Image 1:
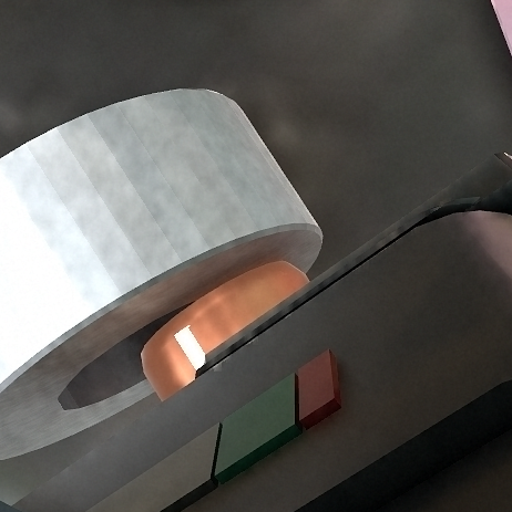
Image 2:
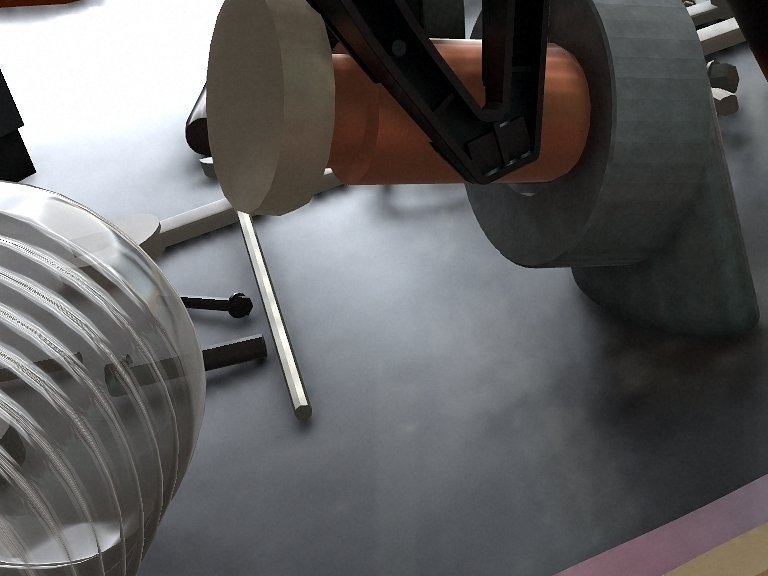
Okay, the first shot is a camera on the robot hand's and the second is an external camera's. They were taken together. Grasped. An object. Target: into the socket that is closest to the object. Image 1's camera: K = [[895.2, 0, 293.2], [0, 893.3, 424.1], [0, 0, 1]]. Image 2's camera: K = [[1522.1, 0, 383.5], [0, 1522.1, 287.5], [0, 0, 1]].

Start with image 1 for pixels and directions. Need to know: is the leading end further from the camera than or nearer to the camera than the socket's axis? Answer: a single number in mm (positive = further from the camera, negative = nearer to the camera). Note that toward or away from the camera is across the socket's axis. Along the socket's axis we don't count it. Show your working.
Image 1: leading end at [216, 311], socket at [150, 352]
Image 2: leading end at [555, 112], socket at [527, 116]
Let g be the gap along the axis, d the offset away from image 1's camera, and s the offset to the right in image 1
s ≈ 10.9 mm
In image 1 it looks -0.1 mm out along the axis: 0.98 g + 0.21 d - 0.01 s = -0.1
In image 2 it looks -0.9 mm across the axis (down is positive): 0.94 d + 0.33 s = -0.9
Solving: g = 1.0 mm, d = -4.8 mm
So: -4.8
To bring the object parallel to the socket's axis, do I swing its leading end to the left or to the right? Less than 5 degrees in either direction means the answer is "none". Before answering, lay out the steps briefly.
Leading end at [216, 311]
10 mm back along its center line: [255, 372]
If it were straight, that would be at [255, 371]
The difference has a component of 0.3 px to the left
At about 7.29 px/mm, that's 0.3 / 7.29 = 0.0 mm
Its rear end leans asin(0.0 / 10) = 0° that way
So: none
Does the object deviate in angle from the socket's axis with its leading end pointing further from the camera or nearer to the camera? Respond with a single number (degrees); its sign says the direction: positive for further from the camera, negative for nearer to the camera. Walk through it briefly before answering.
If it were straight, the object would be seen about 78° from end-on
It's seen about 78° from end-on
Its rear end leans 78 - 78 = 0°
So: 0
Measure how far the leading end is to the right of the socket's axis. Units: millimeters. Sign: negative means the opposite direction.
10.9
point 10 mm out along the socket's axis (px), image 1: [187, 411]
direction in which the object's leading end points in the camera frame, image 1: [-0.54, -0.84, 0.05]
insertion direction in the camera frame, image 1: [-0.54, -0.84, 0.06]
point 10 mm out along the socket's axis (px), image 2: [483, 116]
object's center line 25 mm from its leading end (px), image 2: [437, 111]
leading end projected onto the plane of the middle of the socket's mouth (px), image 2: [560, 112]
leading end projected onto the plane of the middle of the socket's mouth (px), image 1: [212, 304]
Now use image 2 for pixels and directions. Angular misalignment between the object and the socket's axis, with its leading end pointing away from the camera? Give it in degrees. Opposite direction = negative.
0
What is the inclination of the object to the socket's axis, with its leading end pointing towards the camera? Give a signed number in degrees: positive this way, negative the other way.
0
